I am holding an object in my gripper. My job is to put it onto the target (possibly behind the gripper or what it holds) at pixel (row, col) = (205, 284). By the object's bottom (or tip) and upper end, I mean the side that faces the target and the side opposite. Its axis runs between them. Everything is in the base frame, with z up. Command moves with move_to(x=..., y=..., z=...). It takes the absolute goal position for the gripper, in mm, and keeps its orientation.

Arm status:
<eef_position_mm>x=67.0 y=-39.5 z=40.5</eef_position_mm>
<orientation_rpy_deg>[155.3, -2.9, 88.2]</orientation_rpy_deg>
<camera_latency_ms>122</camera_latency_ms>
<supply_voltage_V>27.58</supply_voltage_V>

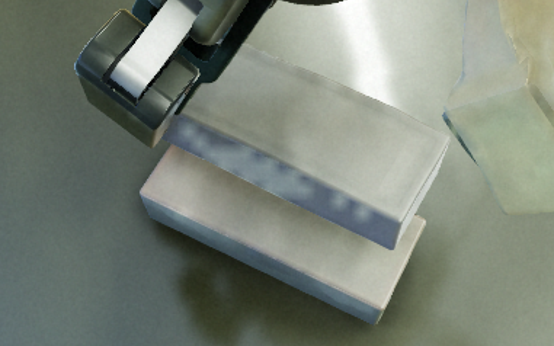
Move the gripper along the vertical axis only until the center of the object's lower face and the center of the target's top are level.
move_to(x=67.0, y=-39.5, z=29.1)
